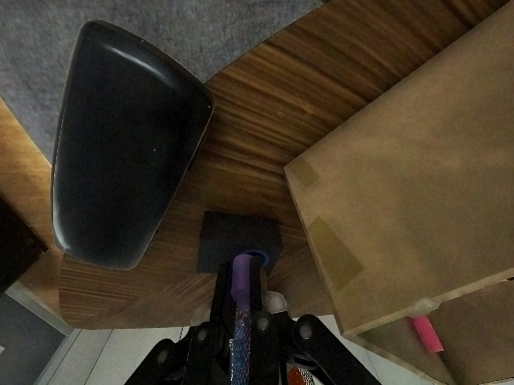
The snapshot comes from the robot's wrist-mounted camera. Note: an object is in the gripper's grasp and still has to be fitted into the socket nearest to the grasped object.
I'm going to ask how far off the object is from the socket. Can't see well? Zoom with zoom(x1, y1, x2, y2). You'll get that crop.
zoom(190, 220, 320, 350)
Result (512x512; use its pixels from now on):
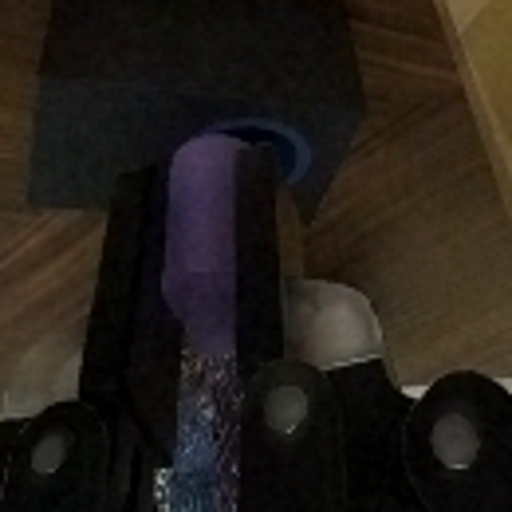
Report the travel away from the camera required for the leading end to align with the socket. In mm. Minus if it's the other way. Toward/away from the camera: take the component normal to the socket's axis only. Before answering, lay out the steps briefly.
Leading end at [216, 162], socket at [244, 161]
Gap along the axis ≈ 8.6 mm
Pushed straight in, it lands at [215, 124]
Its miss has a component of 38.0 px closer to the camera
Scale that way ≈ 3.07 px/mm
Offset = 38.0 / 3.07 = 12.4 mm
Answer: 12.4
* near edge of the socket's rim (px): [243, 127]
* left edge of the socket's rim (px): [190, 164]
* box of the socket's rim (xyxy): [190, 127, 297, 192]
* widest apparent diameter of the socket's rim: 107 px
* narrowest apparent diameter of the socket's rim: 65 px
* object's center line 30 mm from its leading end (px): [214, 325]
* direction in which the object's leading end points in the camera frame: [-0.04, -0.54, 0.84]
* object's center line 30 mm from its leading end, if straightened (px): [219, 329]
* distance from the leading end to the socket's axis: 13.6 mm
